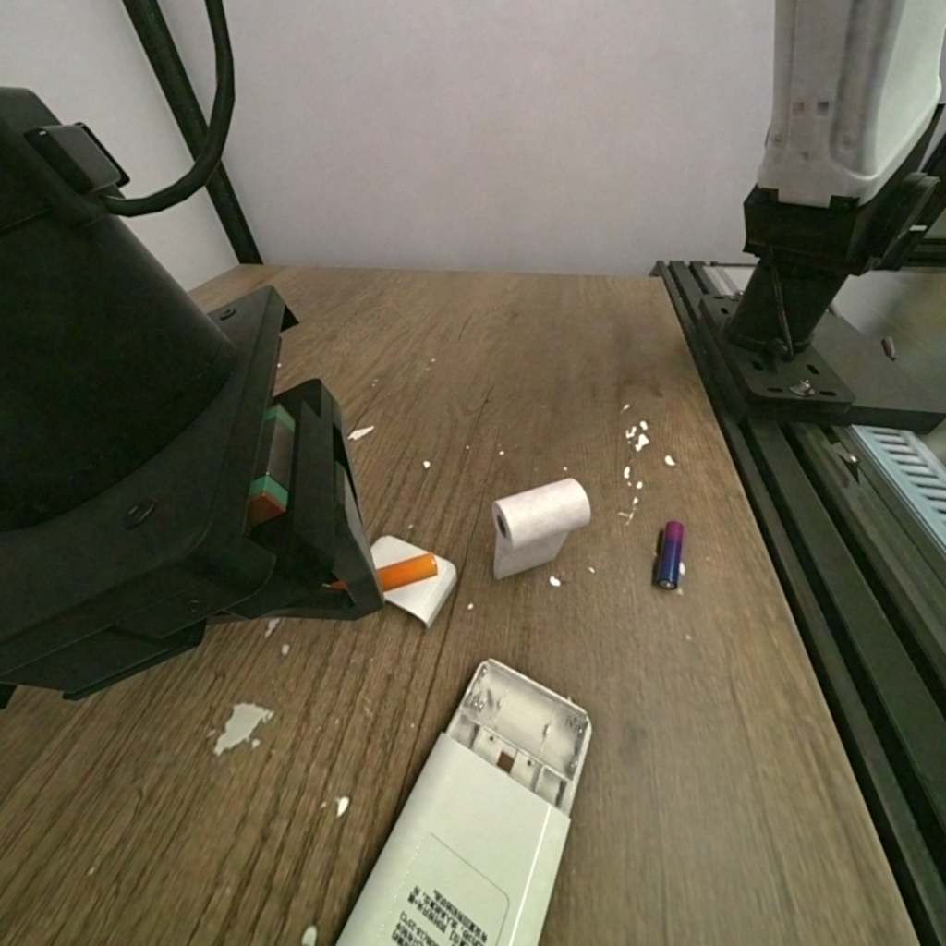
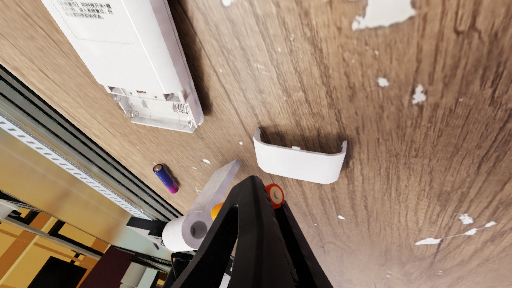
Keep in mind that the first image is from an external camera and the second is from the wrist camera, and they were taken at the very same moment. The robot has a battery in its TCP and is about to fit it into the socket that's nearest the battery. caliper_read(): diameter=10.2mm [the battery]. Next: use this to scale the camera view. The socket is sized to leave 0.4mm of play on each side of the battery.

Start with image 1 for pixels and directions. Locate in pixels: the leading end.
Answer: (435, 563)
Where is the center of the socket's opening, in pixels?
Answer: (501, 526)
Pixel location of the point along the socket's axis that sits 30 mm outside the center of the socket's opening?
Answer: (437, 547)
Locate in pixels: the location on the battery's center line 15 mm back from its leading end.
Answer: (401, 574)
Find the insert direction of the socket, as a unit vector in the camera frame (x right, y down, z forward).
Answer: [0.94, -0.27, 0.21]
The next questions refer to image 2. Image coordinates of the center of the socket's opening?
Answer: (199, 229)
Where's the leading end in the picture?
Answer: (218, 214)
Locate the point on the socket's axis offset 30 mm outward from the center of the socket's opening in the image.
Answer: (221, 224)
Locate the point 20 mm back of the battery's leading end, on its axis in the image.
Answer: (241, 206)
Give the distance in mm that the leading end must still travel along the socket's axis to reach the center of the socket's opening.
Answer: 32.4 mm
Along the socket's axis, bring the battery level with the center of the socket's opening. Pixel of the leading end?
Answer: (194, 221)
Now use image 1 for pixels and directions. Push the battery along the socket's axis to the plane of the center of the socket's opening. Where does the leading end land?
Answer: (505, 539)
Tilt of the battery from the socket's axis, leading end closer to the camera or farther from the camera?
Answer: Closer
